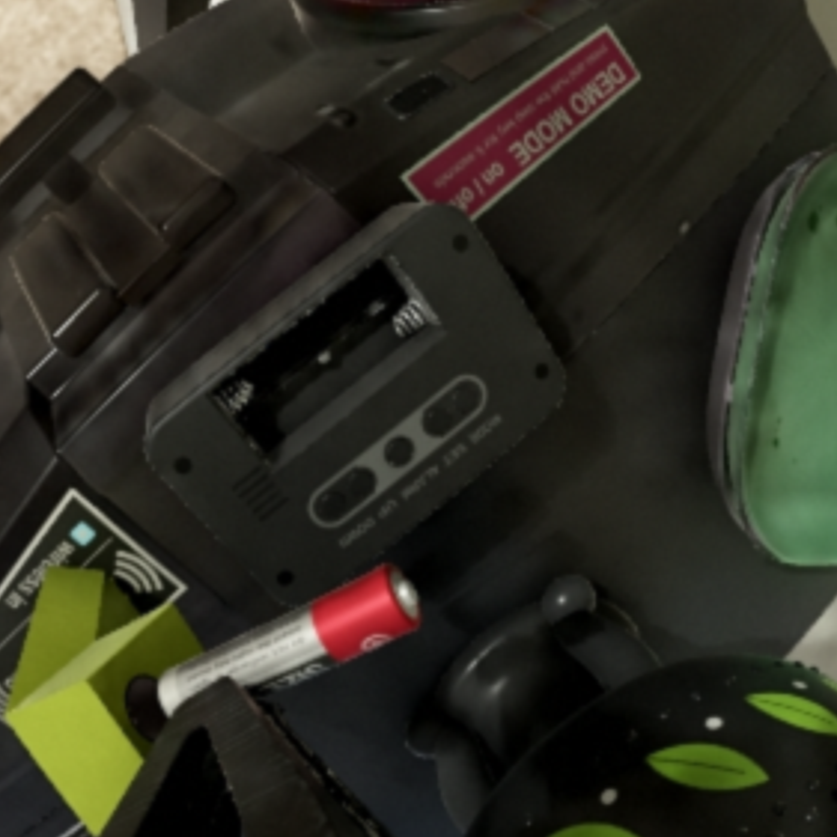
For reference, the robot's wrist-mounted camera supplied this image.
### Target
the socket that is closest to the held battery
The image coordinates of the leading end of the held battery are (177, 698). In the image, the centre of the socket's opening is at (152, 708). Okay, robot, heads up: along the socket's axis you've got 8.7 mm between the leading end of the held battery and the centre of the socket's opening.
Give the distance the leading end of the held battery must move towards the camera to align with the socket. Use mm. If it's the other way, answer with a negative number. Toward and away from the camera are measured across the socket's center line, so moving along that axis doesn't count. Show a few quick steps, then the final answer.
Leading end at (177, 698), socket at (152, 708)
Gap along the axis ≈ 8.7 mm
Pushed straight in, it lands at (142, 713)
Its miss has a component of 11.1 px closer to the camera
Scale that way ≈ 3.74 px/mm
Offset = 11.1 / 3.74 = 3.0 mm
Final answer: -3.0

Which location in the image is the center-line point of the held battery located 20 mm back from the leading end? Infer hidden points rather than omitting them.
(273, 656)

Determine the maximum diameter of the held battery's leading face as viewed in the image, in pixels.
60

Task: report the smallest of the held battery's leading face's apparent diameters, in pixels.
36

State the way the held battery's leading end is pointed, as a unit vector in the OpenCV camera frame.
[-0.79, 0.50, 0.36]

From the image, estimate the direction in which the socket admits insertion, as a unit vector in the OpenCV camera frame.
[-0.77, 0.50, 0.40]

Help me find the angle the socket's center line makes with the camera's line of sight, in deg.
49
